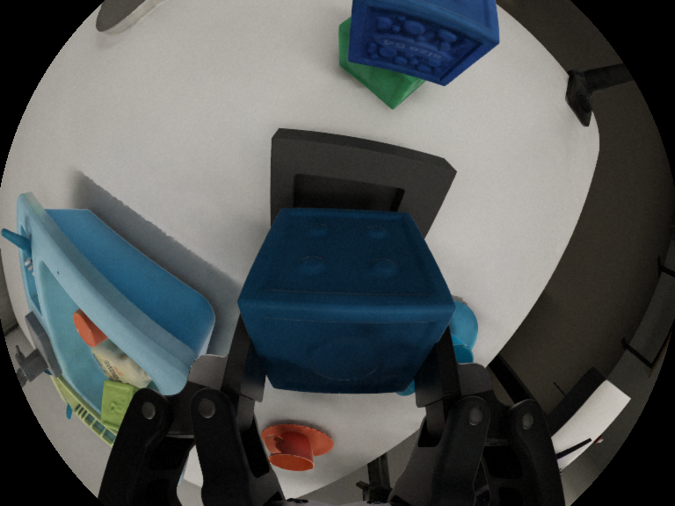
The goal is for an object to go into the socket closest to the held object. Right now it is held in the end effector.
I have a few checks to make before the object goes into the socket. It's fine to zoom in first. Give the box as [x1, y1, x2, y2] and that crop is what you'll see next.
[210, 100, 520, 410]
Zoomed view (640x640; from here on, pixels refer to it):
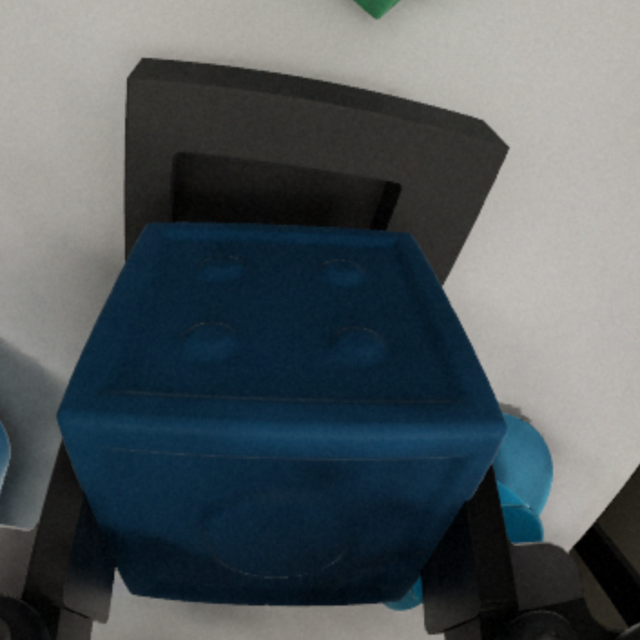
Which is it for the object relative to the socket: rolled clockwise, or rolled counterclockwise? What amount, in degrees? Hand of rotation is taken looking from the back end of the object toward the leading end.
8 degrees counterclockwise
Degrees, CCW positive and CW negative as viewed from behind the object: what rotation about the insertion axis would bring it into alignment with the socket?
-8°
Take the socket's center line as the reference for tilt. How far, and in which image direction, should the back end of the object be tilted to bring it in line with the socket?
2° to the right
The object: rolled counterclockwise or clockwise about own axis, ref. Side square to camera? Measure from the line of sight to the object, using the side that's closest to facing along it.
Clockwise
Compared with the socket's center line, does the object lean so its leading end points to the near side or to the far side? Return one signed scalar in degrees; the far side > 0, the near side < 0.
10
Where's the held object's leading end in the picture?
(273, 331)
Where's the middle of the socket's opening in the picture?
(271, 256)
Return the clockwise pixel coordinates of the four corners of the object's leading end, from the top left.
(143, 218), (414, 229), (371, 415), (165, 407)
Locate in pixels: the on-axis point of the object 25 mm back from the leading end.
(273, 411)
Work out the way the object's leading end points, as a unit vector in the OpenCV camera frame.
[0.02, -0.58, 0.81]
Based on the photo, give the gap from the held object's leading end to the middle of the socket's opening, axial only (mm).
27.0
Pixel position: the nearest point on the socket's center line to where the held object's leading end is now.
(276, 330)
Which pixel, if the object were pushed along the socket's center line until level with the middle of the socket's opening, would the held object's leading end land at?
(269, 257)
